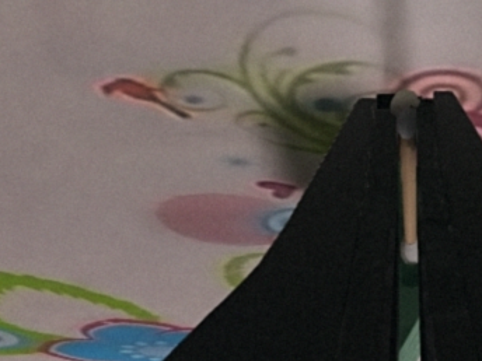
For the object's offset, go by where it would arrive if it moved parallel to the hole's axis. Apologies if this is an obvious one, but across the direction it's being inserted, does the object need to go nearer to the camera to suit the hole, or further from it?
nearer
